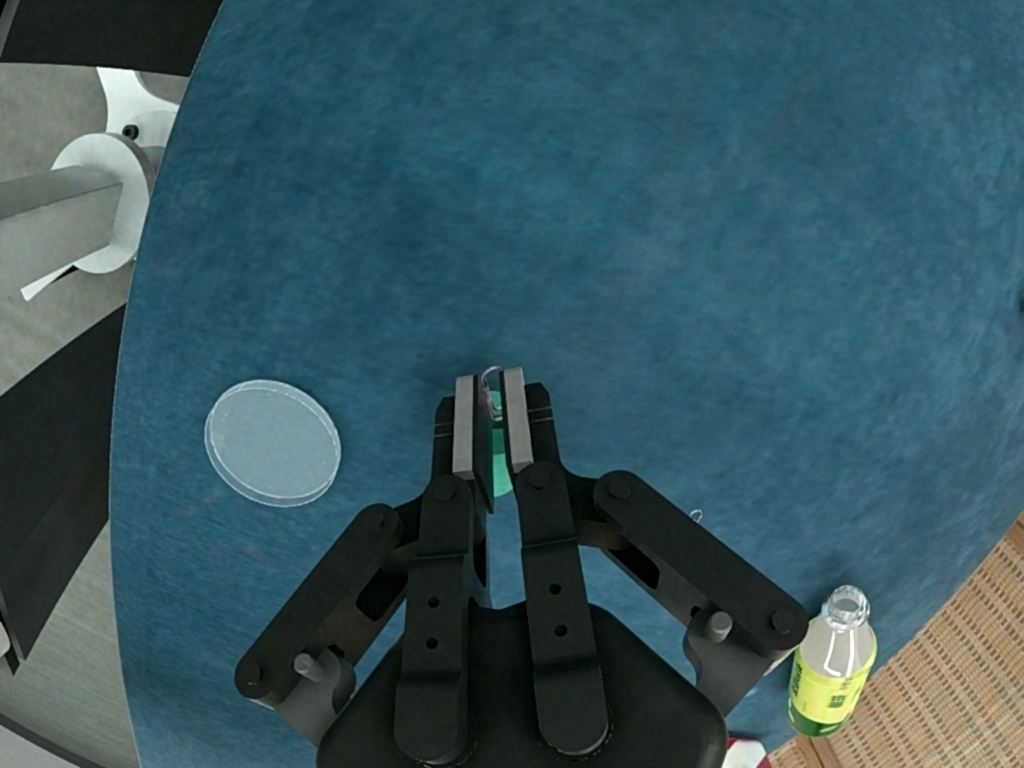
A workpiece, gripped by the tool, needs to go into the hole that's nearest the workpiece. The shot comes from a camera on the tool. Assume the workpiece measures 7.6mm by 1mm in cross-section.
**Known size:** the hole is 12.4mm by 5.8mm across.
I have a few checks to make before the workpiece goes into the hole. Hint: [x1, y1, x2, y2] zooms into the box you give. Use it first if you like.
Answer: [420, 340, 530, 450]
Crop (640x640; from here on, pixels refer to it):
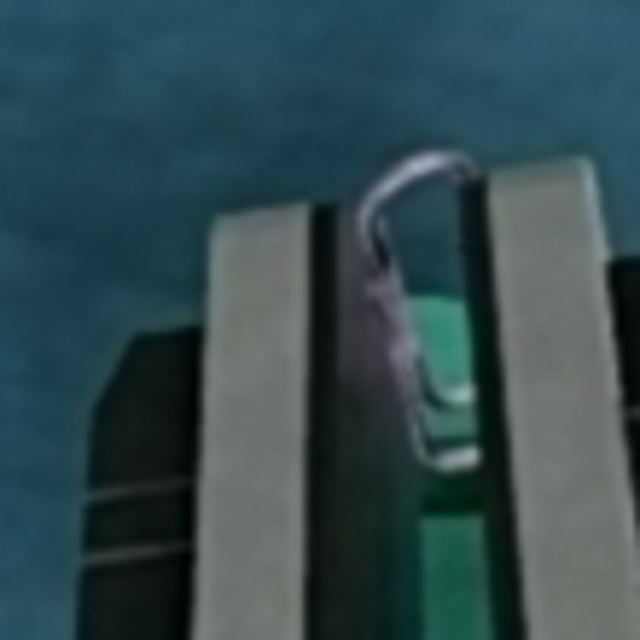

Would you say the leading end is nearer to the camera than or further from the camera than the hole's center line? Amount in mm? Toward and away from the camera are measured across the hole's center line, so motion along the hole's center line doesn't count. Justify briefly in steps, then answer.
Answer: Leading end at (489, 454), hole at (417, 476)
Gap along the axis ≈ 6.4 mm
Pushed straight in, it lands at (482, 513)
Its miss has a component of 30.6 px nearer to the camera
Scale that way ≈ 13.9 px/mm
Offset = 30.6 / 13.9 = 2.2 mm
Final answer: 2.2 mm nearer

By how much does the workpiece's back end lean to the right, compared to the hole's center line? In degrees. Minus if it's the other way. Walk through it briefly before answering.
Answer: Leading end at (489, 454)
20 mm back along its center line: (429, 265)
If it were straight, that would be at (515, 242)
The difference has a component of 83.9 px to the left
At about 18.97 px/mm, that's 83.9 / 18.97 = 4.4 mm
Its back end leans asin(4.4 / 20) = 13° that way, so its leading end points to the right
Final answer: -13

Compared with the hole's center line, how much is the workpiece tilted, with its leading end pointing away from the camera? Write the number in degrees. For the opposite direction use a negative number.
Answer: 5

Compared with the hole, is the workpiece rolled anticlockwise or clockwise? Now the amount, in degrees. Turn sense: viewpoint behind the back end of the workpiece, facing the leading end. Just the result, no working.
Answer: 23° anticlockwise

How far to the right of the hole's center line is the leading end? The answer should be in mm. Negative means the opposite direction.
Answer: 4.1

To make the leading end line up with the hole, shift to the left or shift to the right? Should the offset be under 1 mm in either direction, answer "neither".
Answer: Left

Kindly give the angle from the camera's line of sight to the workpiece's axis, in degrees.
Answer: 31

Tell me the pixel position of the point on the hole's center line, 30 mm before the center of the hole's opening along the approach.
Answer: (446, 158)

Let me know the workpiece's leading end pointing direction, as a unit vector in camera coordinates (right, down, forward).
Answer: [0.15, 0.55, 0.82]

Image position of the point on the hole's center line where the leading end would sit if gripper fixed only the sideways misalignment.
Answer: (422, 415)

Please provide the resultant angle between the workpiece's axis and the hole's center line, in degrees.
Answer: 14
